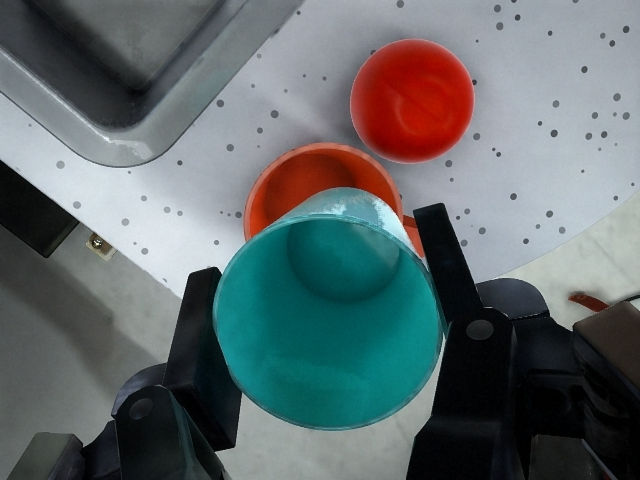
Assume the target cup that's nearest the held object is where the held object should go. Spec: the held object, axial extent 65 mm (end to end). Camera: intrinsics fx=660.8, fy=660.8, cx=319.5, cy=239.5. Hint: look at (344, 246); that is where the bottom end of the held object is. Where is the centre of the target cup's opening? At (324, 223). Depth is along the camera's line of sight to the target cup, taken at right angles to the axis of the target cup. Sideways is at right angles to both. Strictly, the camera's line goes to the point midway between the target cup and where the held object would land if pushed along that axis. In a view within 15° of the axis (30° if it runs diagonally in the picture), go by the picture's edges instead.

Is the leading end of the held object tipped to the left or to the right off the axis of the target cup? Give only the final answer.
right
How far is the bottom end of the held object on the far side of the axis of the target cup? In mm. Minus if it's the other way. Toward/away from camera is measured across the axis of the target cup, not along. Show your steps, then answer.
Leading end at (344, 246), target cup at (324, 223)
Gap along the axis ≈ 37.5 mm
Pushed straight in, it lands at (326, 216)
Its miss has a component of 5.2 px nearer to the camera
Scale that way ≈ 2.67 px/mm
Offset = 5.2 / 2.67 = 1.9 mm
Answer: -1.9
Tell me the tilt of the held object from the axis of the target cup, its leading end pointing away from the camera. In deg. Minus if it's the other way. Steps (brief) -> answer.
Leading end at (344, 246)
50 mm back along its center line: (332, 301)
If it were straight, that would be at (381, 307)
The difference has a component of 26.9 px nearer to the camera
At about 3.94 px/mm, that's 26.9 / 3.94 = 6.8 mm
Its back end leans asin(6.8 / 50) = 8° that way, so its leading end points further from the camera
Answer: +8
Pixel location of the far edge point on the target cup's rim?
(360, 283)
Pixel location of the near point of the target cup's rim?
(286, 159)
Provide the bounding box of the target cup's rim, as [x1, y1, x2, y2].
[249, 149, 398, 293]
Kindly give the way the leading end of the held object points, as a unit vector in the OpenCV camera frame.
[0.09, -0.25, 0.96]
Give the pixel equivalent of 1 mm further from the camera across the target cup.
2.7
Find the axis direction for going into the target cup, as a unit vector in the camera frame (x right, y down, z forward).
[-0.14, -0.28, 0.95]
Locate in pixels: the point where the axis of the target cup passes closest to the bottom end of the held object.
(342, 254)
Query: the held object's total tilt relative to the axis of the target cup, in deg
13 degrees
